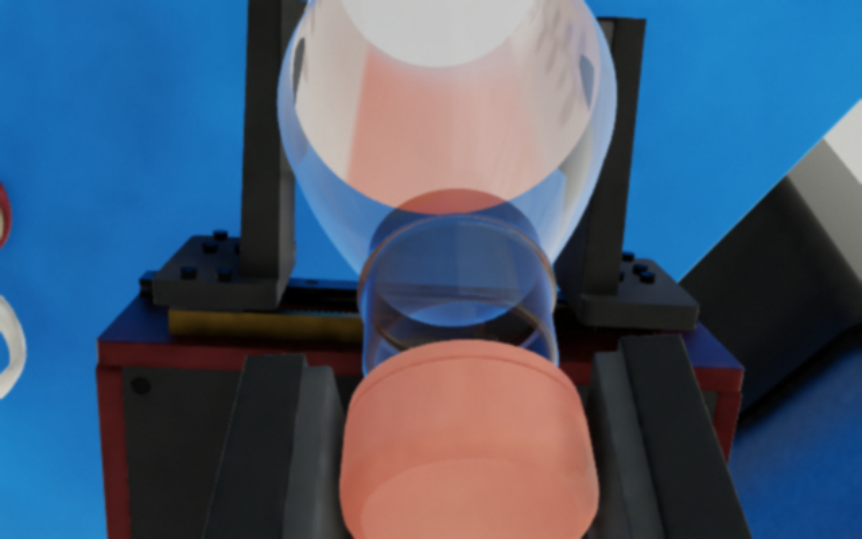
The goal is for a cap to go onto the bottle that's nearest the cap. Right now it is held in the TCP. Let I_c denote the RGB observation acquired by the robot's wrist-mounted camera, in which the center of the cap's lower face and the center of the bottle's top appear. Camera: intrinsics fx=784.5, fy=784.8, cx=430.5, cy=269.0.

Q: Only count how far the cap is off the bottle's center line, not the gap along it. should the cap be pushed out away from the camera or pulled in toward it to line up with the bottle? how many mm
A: pulled in toward the camera, 4 mm

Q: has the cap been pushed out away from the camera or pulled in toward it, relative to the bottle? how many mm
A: pushed out away from the camera, 4 mm

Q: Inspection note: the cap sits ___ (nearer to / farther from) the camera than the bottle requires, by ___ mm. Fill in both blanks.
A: Farther from, 4 mm

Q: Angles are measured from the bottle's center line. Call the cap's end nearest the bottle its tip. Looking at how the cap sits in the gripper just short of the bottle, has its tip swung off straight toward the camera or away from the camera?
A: Its tip has swung 3° toward the camera.

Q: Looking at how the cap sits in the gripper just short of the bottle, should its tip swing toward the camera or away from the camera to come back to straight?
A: Its tip should swing 3° away from the camera.
